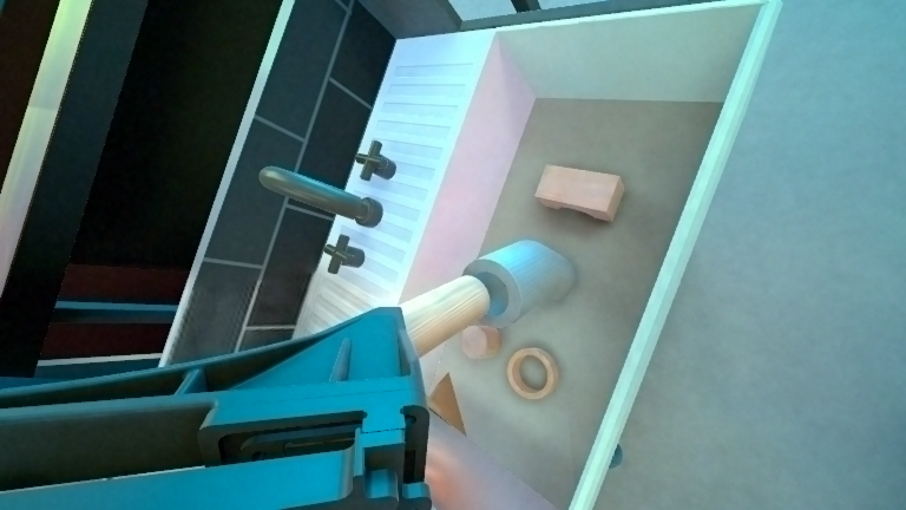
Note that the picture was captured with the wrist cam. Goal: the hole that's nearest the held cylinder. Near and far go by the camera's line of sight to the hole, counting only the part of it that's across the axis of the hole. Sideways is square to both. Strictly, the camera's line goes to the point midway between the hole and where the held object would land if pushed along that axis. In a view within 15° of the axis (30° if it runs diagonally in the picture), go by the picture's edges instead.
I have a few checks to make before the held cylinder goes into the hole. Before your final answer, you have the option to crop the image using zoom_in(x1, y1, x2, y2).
zoom_in(390, 190, 570, 370)
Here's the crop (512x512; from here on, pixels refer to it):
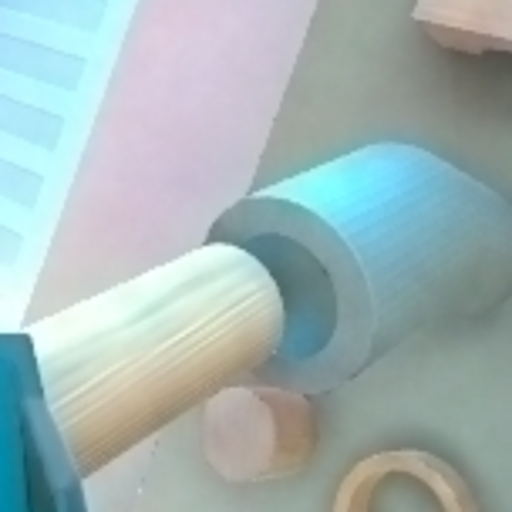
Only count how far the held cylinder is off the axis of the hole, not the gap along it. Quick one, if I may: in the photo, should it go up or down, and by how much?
Down, 3.9 mm
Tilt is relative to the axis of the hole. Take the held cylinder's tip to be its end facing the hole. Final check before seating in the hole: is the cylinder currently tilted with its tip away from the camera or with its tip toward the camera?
It is tilted with its tip 2° away from the camera.
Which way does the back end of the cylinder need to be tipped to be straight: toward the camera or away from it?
The back end needs to be tipped away from the camera.
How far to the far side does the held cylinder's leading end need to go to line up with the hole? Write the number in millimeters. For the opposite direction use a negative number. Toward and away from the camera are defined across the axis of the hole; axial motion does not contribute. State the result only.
-9.1
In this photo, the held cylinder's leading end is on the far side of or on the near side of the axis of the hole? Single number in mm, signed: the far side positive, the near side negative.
9.1
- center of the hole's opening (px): [280, 296]
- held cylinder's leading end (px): [230, 305]
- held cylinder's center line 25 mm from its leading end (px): [162, 342]
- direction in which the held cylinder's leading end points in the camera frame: [0.61, -0.22, 0.76]
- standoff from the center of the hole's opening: 6.6 mm
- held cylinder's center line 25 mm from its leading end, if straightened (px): [159, 343]
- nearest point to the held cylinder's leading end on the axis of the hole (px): [264, 306]
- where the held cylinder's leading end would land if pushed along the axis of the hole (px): [246, 296]
